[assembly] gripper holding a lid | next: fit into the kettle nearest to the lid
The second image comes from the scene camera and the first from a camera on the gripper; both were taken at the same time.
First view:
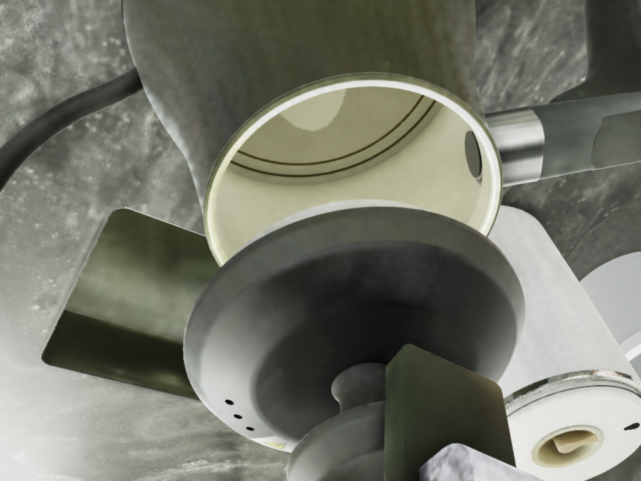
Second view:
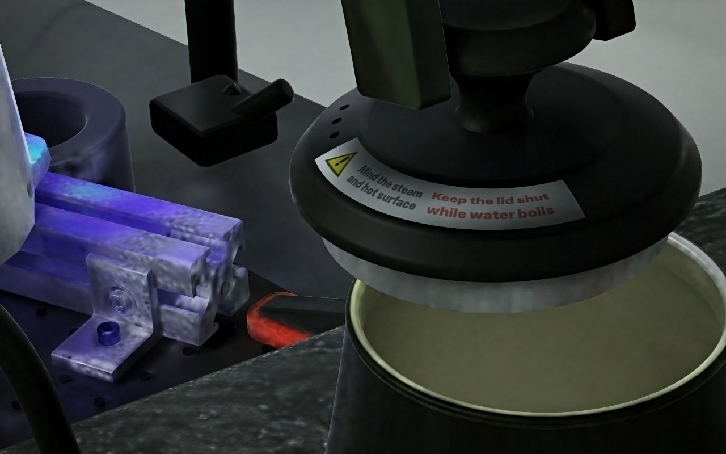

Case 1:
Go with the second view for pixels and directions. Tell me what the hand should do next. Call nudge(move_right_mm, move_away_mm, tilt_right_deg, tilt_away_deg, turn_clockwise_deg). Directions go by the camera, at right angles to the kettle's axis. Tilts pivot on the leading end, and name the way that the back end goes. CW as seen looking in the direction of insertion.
nudge(9.4, 7.0, 0, 0, 0)
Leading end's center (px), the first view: (349, 311)
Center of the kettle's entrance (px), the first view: (356, 217)
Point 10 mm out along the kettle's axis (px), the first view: (363, 241)
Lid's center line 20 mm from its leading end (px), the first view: (363, 375)
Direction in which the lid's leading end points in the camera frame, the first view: [-0.12, -0.63, 0.77]
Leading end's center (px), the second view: (494, 217)
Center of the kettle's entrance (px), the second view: (541, 300)
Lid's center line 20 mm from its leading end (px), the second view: (493, 128)
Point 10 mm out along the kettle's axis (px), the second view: (541, 259)
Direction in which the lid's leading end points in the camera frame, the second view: [0.04, 0.86, 0.52]
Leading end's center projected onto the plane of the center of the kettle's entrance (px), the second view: (495, 319)
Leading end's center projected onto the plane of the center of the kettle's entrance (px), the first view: (334, 248)
